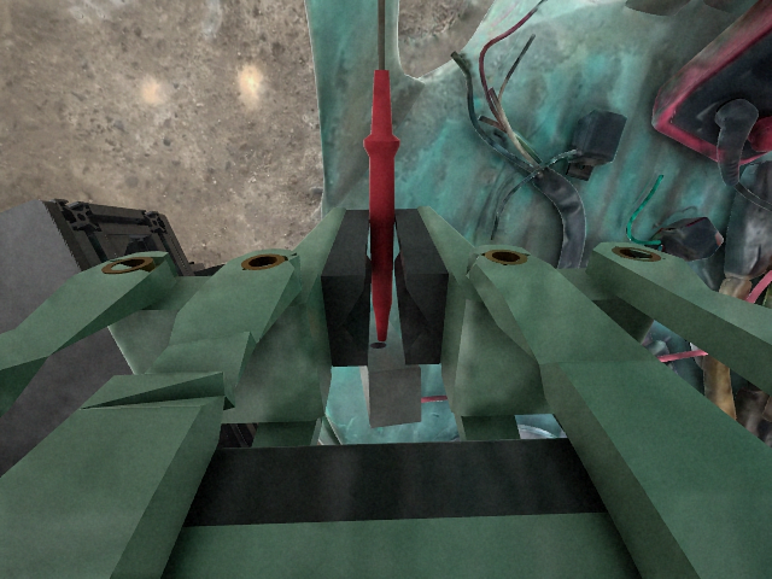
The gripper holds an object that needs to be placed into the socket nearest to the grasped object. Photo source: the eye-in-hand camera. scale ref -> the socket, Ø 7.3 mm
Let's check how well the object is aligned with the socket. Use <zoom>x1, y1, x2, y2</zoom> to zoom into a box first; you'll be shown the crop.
<zoom>320, 240, 460, 380</zoom>
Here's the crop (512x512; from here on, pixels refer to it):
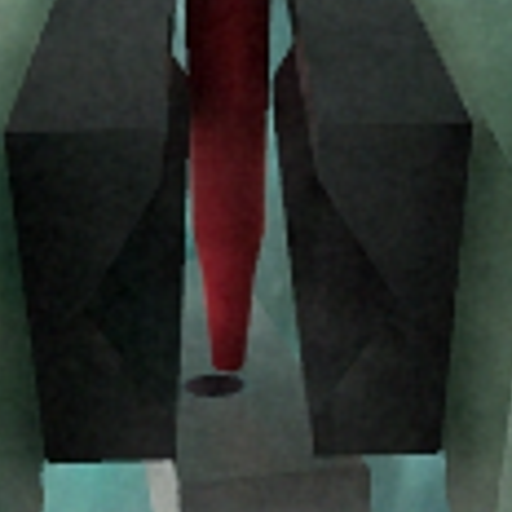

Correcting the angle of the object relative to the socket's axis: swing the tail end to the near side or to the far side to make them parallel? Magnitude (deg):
22 degrees to the far side

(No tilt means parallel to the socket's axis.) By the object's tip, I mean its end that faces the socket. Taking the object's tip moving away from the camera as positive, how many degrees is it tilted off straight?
22°

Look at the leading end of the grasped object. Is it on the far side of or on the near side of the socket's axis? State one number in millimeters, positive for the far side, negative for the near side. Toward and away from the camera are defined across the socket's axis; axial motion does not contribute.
-5.4

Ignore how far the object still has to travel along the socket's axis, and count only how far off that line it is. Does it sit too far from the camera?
No.
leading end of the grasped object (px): (228, 361)
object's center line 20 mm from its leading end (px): (228, 211)
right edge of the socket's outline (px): (245, 384)
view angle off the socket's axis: 70 degrees
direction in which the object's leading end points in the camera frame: [0.00, 0.85, 0.53]
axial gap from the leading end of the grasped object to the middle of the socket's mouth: 4.7 mm
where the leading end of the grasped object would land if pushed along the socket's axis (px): (230, 401)
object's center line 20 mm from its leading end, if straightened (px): (222, 184)
